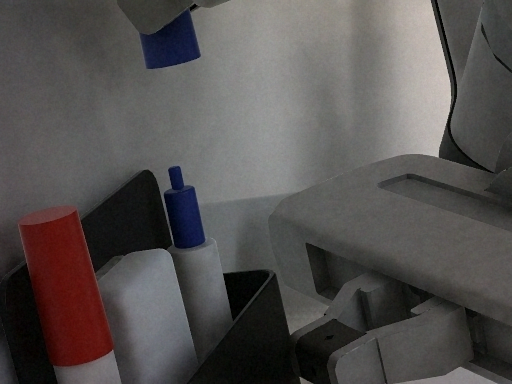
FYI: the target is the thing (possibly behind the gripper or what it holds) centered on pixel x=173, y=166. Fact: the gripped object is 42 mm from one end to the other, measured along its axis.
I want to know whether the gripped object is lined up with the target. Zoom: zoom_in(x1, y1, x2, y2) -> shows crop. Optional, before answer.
zoom_in(60, 0, 290, 230)
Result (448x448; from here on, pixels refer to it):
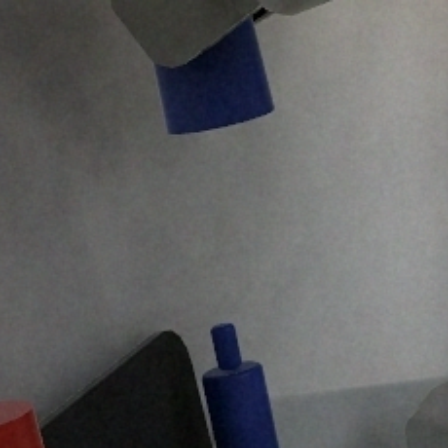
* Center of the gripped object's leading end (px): (220, 120)
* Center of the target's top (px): (221, 324)
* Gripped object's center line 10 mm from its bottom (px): (208, 63)
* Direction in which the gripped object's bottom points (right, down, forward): [0.21, 0.95, 0.22]
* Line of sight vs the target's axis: 79 degrees
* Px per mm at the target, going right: 5.7
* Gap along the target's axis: 35.5 mm
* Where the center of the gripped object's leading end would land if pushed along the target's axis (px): (267, 317)
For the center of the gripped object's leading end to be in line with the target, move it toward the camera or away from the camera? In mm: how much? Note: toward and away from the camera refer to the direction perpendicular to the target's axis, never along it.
Away, 3.2 mm
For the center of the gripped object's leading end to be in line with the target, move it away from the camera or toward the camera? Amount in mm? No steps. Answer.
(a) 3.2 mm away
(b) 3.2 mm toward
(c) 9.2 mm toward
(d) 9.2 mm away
a
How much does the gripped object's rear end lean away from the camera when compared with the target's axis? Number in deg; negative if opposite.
0
